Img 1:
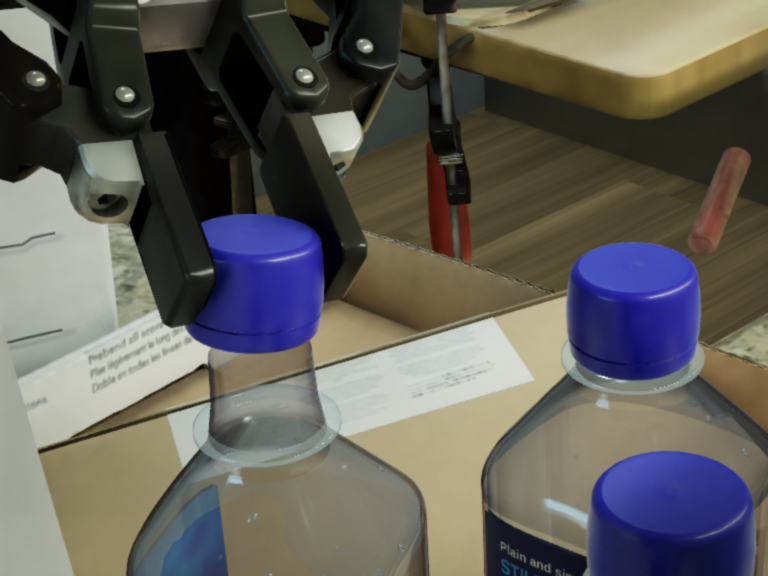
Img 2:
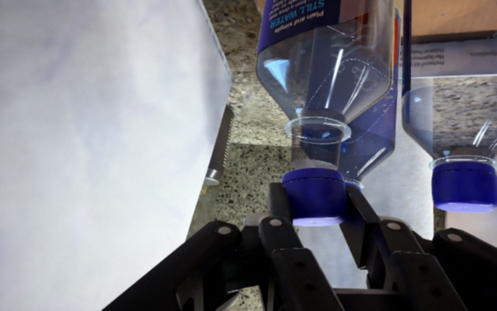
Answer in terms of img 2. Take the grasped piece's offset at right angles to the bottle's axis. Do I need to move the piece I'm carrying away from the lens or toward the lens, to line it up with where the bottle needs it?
I need to move it away from the lens.
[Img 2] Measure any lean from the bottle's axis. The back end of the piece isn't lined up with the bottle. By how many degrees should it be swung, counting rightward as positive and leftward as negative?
-8°
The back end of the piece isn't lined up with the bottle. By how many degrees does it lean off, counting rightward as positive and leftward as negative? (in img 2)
+8°
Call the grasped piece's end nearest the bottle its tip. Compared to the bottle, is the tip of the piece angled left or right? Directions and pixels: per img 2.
Left.
